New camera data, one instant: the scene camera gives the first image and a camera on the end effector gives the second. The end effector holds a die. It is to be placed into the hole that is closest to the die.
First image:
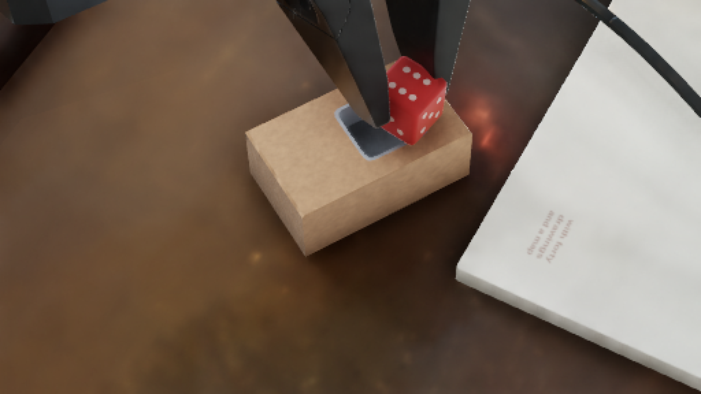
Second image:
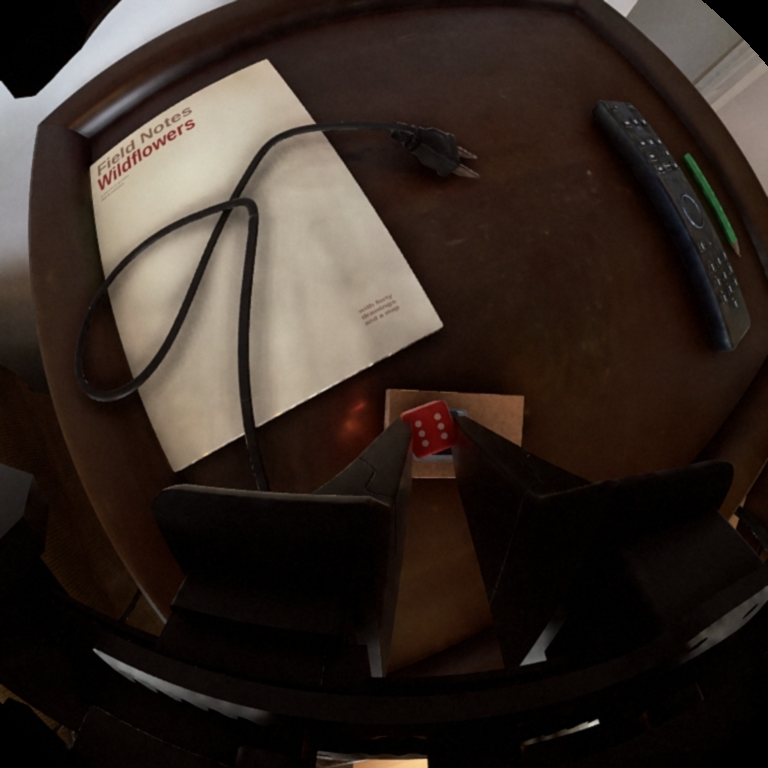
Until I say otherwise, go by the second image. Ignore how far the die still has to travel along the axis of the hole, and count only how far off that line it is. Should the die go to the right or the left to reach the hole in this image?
The right
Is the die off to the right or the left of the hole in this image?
The left
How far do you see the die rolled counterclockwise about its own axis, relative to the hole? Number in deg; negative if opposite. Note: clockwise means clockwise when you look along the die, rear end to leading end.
23
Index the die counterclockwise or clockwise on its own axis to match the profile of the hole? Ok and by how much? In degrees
Clockwise, 23°
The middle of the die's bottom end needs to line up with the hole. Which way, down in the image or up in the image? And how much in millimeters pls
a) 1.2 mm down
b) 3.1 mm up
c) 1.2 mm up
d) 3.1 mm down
d
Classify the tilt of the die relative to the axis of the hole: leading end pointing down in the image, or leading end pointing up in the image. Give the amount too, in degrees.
Down, 1°
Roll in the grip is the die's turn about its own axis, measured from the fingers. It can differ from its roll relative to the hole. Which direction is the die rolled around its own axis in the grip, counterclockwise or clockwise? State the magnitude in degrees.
Counterclockwise, 20°
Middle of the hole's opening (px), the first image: (380, 122)
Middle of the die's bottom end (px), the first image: (405, 117)
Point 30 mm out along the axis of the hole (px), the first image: (380, 47)
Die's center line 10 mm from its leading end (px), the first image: (408, 93)
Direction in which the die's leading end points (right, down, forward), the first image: [-0.03, 0.54, 0.84]
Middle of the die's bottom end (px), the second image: (425, 426)
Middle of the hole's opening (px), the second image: (440, 435)
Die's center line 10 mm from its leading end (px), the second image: (429, 428)
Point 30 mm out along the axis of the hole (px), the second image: (466, 448)
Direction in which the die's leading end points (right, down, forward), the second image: [-0.01, 0.05, 1.00]
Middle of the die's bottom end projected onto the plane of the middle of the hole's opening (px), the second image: (424, 426)
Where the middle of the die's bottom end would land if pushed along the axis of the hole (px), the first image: (405, 120)
